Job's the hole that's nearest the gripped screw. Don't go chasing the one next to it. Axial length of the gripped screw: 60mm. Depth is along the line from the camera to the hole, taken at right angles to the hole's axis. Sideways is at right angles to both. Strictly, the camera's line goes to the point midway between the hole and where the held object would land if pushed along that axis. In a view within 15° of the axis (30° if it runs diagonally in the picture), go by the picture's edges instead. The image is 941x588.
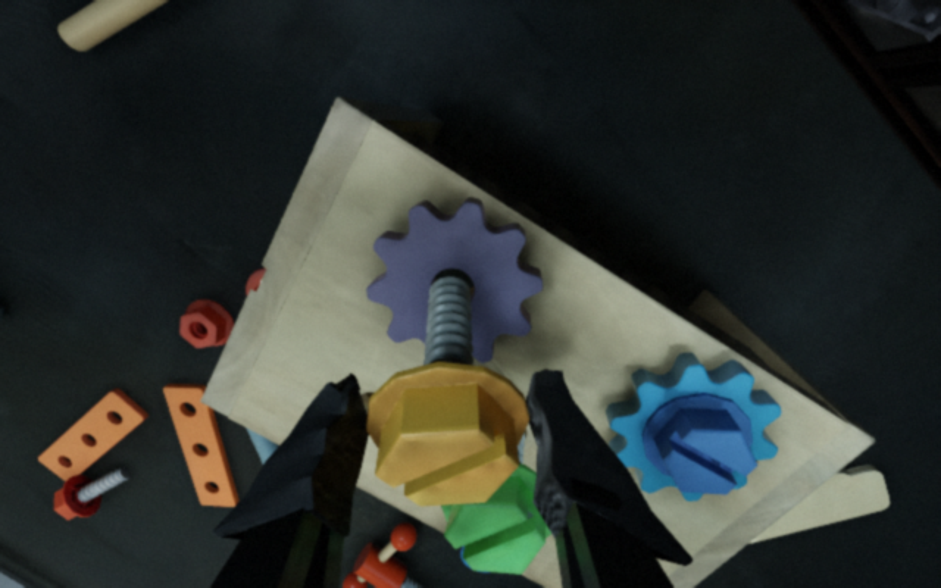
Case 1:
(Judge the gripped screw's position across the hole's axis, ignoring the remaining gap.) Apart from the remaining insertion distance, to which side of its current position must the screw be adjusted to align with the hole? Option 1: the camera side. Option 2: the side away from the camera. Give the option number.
2
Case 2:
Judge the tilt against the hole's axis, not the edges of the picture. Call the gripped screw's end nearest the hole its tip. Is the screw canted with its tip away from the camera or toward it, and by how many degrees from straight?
Tip toward the camera, 12°
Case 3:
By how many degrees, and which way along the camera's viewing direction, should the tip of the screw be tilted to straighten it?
12° away from the camera
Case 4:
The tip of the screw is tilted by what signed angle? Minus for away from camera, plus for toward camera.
+12°
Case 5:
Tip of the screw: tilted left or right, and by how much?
Left by 12°
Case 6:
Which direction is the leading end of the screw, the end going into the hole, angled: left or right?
left
